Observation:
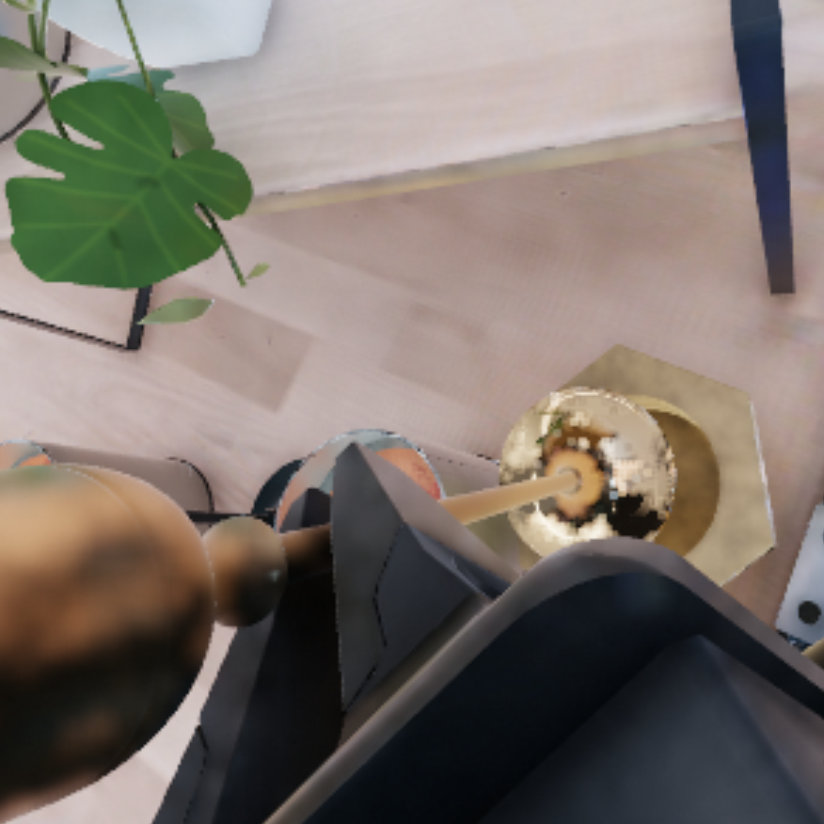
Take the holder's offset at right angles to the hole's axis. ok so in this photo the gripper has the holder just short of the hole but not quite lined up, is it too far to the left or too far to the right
too far to the left
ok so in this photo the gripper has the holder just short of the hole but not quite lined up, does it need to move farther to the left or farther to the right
farther to the right
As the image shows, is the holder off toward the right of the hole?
No
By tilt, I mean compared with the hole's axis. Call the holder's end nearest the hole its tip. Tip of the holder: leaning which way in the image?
Left
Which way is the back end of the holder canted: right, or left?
It's canted right.
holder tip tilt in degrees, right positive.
-5
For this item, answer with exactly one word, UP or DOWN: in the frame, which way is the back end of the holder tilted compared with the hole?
DOWN
